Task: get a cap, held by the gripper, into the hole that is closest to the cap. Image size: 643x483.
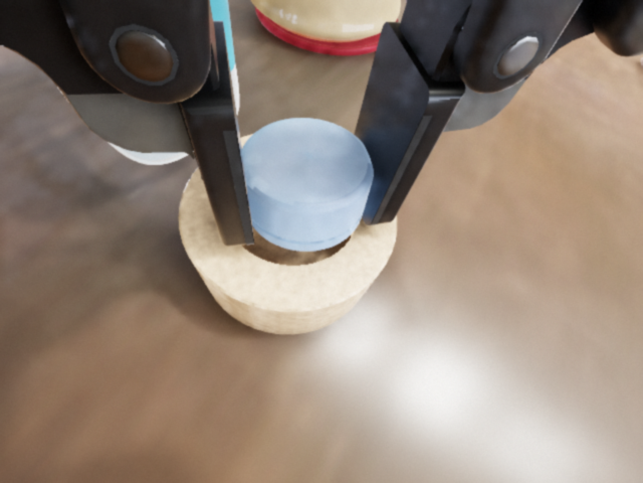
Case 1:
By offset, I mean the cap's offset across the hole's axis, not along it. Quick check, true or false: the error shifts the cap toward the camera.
True
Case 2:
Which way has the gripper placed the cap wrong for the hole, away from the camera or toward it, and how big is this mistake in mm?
Toward the camera, 0.7 mm.
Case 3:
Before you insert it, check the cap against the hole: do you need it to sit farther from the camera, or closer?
Farther
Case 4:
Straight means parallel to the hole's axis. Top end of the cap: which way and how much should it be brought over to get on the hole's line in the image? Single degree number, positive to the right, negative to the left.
2°
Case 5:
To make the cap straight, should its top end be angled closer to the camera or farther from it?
It should be angled closer to the camera.
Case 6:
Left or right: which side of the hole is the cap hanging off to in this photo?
right
